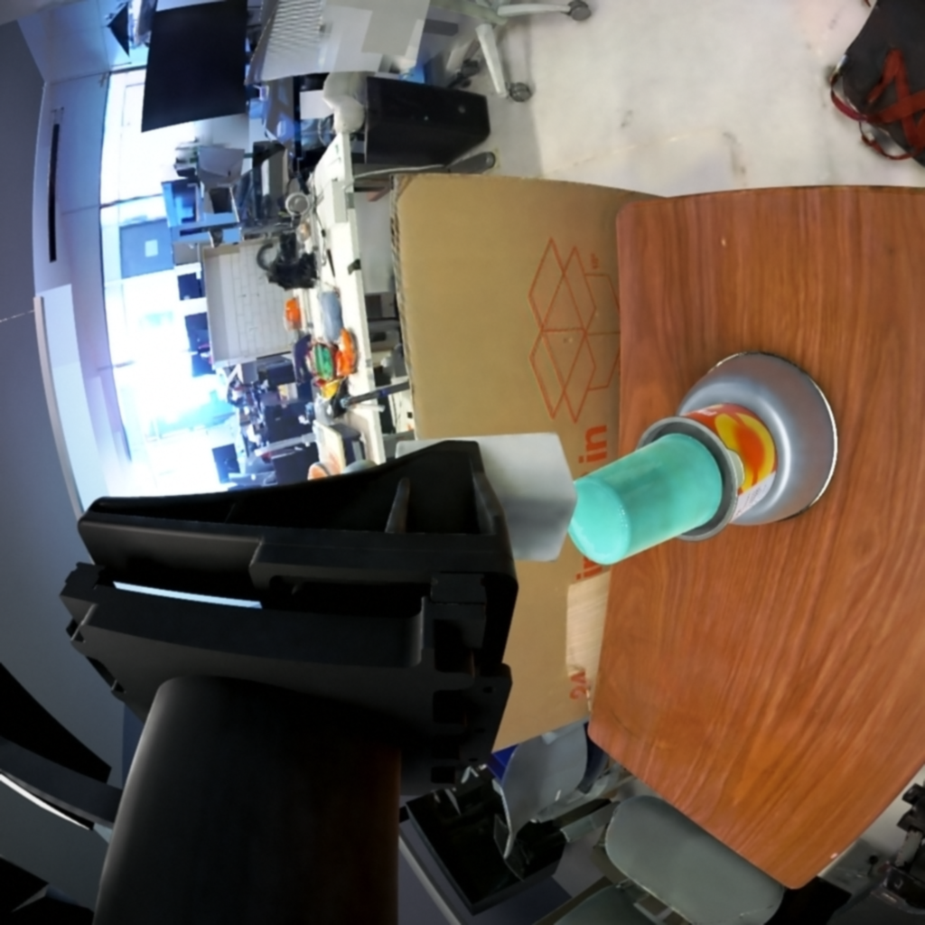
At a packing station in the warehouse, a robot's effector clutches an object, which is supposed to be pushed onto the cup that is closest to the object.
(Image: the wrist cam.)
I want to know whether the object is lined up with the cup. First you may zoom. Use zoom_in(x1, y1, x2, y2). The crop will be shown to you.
zoom_in(440, 370, 740, 670)
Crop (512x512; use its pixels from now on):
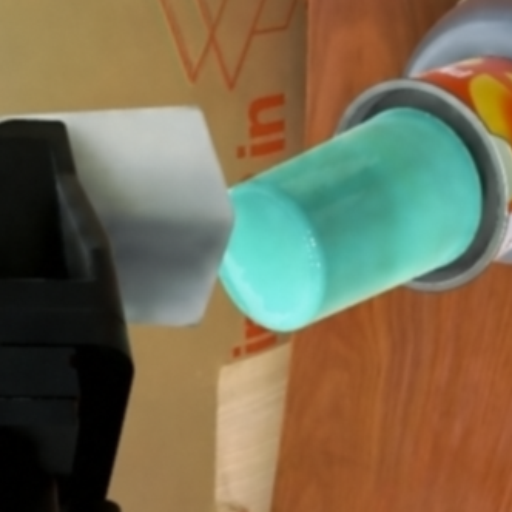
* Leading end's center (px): (200, 216)
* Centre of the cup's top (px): (261, 259)
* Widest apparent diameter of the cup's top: 155 px
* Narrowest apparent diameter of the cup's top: 102 px
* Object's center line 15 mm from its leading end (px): (133, 216)
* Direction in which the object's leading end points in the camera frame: [1.00, 0.01, 0.08]
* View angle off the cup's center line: 49°
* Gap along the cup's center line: 21.5 mm
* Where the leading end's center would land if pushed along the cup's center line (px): (268, 191)
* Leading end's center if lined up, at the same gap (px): (195, 288)
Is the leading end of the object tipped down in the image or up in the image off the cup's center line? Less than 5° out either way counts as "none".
Down
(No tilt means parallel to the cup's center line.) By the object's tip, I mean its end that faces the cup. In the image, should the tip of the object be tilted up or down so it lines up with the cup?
up
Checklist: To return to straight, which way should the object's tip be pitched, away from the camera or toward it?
The tip should be pitched 20° away from the camera.
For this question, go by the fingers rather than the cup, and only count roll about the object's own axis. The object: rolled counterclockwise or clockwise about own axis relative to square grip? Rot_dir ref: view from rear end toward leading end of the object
Clockwise
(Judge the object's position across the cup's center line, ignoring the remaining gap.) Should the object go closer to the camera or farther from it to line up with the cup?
Farther
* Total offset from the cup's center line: 18.2 mm
